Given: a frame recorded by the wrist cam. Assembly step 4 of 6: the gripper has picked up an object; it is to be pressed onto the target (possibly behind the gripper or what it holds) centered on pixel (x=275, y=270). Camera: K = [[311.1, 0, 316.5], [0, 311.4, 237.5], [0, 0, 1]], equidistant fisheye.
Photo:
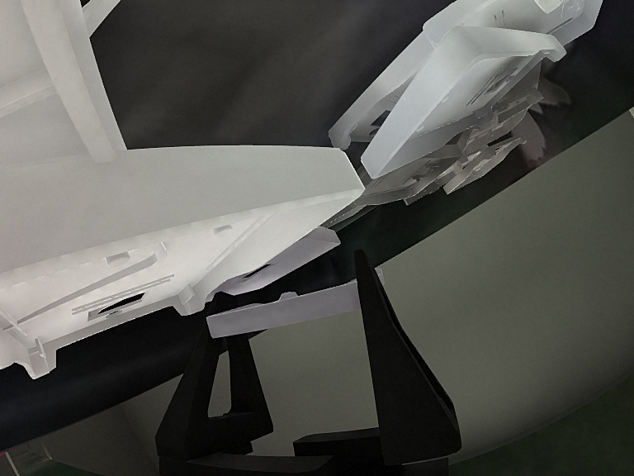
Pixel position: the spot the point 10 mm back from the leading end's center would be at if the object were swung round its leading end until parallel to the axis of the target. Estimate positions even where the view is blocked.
(316, 306)
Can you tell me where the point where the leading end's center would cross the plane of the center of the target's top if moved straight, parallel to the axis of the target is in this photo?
(291, 258)
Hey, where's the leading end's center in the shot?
(307, 289)
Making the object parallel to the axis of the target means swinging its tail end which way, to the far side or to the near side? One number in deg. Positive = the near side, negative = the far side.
3
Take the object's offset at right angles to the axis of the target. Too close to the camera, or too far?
Too close.
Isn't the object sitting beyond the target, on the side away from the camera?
No
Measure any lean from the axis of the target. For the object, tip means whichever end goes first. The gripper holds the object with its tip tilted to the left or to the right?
The tip is tilted to the right.
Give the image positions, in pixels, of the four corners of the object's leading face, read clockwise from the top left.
(202, 316), (283, 293), (381, 267), (355, 280)
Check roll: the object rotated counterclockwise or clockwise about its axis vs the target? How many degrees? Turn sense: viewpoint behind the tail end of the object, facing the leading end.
Counterclockwise, 3°
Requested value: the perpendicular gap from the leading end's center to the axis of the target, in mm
17.7 mm
